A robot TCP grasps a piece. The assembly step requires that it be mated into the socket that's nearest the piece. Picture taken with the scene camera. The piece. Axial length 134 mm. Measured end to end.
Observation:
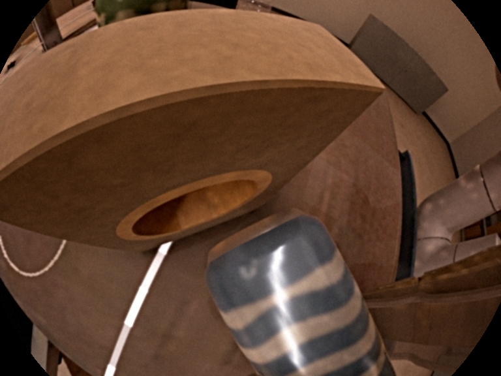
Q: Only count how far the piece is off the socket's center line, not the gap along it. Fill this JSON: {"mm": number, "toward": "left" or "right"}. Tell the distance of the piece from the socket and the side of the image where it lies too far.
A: {"mm": 18.2, "toward": "right"}
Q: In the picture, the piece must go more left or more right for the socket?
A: More left
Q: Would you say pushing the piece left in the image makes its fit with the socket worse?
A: No
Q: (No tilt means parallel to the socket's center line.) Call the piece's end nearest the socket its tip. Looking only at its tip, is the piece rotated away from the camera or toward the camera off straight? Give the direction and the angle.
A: Away from the camera, 7.7°
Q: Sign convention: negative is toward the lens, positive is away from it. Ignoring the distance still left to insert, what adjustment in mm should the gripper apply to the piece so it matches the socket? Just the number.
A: -3.8
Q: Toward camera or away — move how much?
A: 3.8 mm toward the camera.
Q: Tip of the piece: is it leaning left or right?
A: Left.
